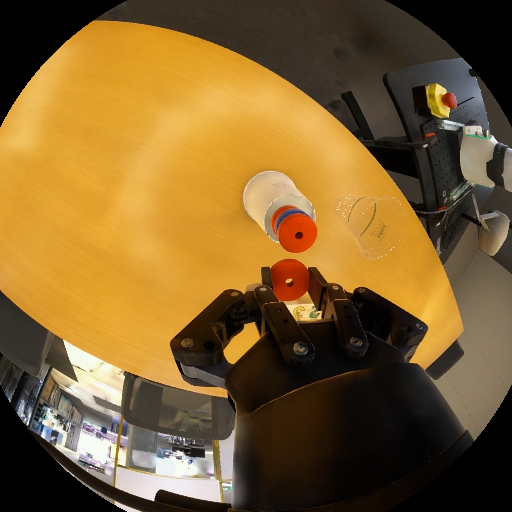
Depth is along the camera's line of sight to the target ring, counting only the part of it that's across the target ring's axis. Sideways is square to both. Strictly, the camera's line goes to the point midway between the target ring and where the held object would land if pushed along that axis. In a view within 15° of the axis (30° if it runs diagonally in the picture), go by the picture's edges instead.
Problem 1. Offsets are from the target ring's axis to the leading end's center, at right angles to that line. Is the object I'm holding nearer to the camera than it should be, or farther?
It's farther than it should be.
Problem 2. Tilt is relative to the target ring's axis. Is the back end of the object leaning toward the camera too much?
Yes
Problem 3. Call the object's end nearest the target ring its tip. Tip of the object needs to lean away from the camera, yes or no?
No
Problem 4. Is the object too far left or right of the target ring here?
left
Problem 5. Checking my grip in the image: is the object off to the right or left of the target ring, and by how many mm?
Left, 28.0 mm
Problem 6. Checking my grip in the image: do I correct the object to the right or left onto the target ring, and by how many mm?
Right, 28.0 mm
